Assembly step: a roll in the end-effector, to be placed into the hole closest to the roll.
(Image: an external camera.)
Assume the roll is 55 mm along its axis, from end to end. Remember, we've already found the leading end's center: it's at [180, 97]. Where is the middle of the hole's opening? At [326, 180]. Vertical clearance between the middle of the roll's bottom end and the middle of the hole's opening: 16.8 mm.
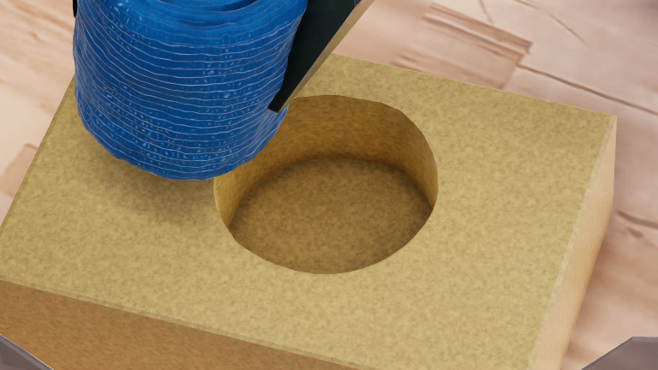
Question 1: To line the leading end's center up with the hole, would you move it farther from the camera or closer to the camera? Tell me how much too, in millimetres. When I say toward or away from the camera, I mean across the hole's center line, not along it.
closer, 16.4 mm
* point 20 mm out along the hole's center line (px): [321, 127]
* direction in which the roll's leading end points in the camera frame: [-0.13, 0.57, 0.81]
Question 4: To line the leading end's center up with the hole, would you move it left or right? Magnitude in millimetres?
right, 30.5 mm
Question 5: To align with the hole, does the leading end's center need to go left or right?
right
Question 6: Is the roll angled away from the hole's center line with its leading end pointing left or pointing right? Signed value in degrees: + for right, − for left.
-10
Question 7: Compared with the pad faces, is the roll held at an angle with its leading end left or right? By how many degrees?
0 degrees
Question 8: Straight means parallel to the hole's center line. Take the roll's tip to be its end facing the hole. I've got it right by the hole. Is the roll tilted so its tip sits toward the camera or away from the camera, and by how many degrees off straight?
Tip away from the camera, 3°
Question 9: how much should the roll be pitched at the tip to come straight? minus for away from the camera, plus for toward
+3°
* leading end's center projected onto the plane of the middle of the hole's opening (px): [187, 141]
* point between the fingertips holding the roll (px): [175, 63]
